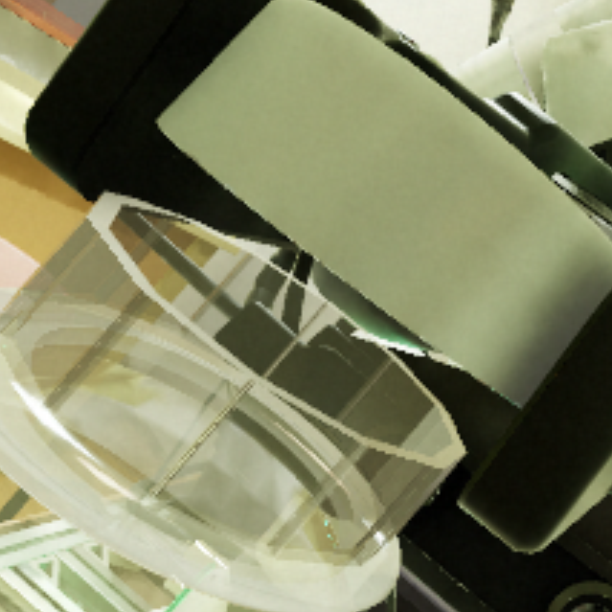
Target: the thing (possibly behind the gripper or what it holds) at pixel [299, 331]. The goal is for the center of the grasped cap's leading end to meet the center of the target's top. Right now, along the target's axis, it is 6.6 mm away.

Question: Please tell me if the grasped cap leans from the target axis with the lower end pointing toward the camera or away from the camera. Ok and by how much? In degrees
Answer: 6° toward

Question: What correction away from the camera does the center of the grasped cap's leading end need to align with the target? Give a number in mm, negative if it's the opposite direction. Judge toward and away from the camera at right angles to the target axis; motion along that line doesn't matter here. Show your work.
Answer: Lower end at (377, 288), target at (299, 331)
Gap along the axis ≈ 6.6 mm
Pushed straight on, it lands at (326, 347)
Its miss has a component of 3.1 px away from the camera
Scale that way ≈ 2.92 px/mm
Offset = 3.1 / 2.92 = 1.1 mm
Answer: -1.1
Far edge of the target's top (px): (329, 301)
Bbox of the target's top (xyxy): [90, 193, 464, 467]
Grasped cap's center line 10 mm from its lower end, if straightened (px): (454, 199)
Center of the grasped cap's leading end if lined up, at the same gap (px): (351, 270)
